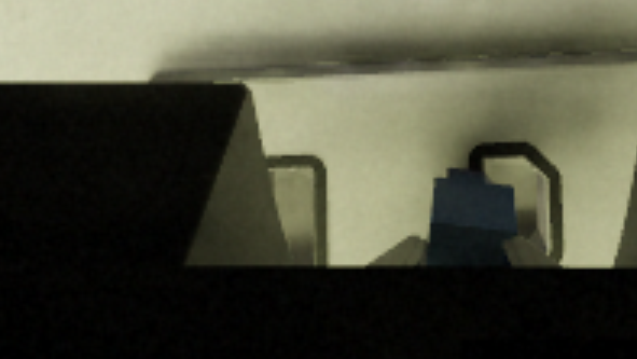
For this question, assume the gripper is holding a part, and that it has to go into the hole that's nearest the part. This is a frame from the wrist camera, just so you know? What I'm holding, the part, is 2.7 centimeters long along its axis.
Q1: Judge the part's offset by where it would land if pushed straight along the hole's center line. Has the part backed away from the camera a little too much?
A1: No
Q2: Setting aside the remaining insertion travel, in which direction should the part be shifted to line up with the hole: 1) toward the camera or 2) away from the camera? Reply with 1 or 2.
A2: 2
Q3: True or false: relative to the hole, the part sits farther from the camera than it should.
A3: False
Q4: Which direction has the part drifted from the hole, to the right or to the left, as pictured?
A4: It has drifted to the left.
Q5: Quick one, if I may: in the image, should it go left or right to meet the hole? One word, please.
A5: right
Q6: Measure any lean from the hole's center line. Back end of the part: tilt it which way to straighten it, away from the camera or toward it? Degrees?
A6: Toward the camera, 4.5°
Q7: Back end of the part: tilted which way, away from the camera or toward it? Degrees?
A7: Away from the camera, 4.5°
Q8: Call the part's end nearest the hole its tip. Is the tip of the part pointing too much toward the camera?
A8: Yes
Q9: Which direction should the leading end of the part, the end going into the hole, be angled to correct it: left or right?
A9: left
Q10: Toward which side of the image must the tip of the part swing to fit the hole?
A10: Left
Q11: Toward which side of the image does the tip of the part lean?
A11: Right
